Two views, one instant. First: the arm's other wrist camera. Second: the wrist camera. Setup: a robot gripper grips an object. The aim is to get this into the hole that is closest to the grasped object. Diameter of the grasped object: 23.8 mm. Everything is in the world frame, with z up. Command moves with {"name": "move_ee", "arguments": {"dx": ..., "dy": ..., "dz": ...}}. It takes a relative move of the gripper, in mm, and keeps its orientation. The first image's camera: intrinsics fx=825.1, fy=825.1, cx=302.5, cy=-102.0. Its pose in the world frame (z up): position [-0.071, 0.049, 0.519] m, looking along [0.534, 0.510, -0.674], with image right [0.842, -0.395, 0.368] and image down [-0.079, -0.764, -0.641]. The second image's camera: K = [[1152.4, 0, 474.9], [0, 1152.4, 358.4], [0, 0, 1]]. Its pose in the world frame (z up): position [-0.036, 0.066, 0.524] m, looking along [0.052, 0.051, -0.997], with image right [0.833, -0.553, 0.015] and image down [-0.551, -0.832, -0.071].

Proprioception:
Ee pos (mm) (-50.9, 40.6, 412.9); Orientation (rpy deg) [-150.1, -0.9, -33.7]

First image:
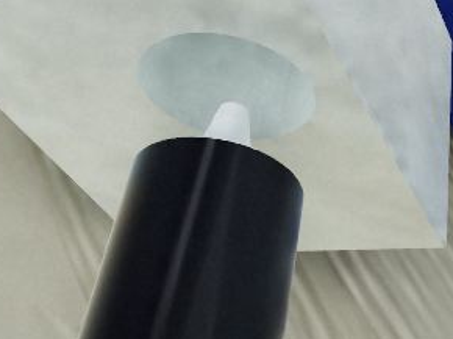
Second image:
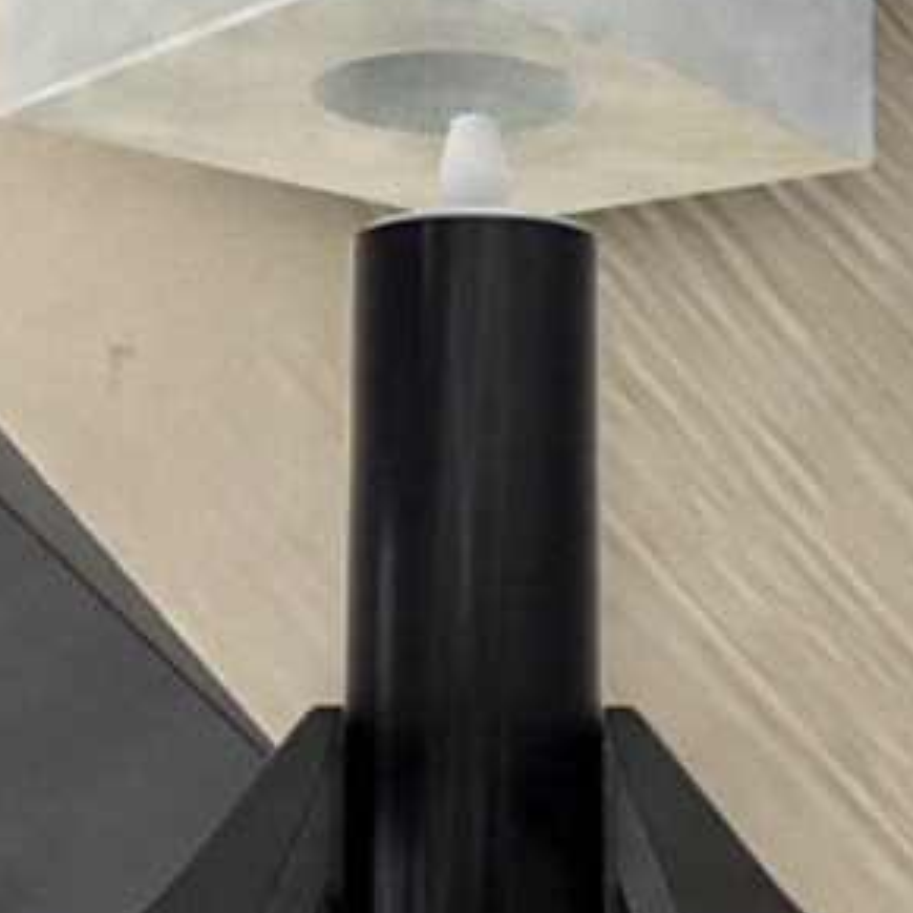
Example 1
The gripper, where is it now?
(-50.9, 40.6, 412.9)

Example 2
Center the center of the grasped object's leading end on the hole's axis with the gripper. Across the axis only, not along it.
{"name": "move_ee", "arguments": {"dx": -1.9, "dy": 1.3, "dz": 1.9}}
